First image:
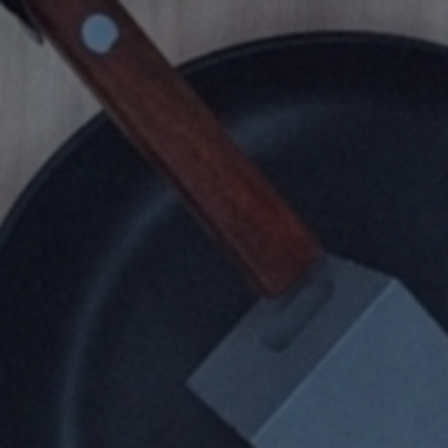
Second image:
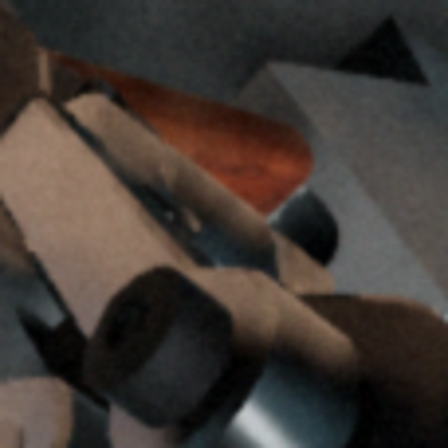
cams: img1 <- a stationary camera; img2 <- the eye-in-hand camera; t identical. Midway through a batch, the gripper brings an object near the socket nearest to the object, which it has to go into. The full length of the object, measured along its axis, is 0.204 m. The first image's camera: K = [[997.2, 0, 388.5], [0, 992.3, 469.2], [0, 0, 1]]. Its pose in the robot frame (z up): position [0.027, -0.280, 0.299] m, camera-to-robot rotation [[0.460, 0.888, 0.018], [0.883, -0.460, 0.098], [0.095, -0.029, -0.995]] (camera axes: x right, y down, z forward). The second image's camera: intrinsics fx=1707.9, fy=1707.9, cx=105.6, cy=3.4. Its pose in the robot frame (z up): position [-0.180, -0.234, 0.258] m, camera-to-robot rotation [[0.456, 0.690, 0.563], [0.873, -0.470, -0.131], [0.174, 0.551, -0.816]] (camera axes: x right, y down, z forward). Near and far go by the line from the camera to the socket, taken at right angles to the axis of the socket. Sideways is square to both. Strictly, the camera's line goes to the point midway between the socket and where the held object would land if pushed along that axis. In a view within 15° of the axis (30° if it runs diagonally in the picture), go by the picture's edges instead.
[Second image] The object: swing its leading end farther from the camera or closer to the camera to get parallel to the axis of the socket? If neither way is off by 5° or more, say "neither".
neither
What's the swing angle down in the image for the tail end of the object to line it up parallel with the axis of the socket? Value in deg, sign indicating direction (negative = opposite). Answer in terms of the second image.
5.6
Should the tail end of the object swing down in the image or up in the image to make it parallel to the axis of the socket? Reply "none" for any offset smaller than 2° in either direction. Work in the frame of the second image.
down
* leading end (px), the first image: (293, 274)
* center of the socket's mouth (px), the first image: (298, 314)
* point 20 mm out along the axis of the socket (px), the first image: (235, 250)
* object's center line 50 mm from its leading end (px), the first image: (137, 85)
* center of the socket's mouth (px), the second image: (276, 248)
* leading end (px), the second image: (264, 177)
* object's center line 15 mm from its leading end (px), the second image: (214, 163)
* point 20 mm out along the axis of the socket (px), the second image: (205, 251)
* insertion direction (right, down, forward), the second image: [0.55, 0.10, 0.83]
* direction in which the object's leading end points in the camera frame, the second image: [0.52, 0.20, 0.83]
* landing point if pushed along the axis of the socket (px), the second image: (276, 177)
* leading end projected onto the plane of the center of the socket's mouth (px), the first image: (304, 285)
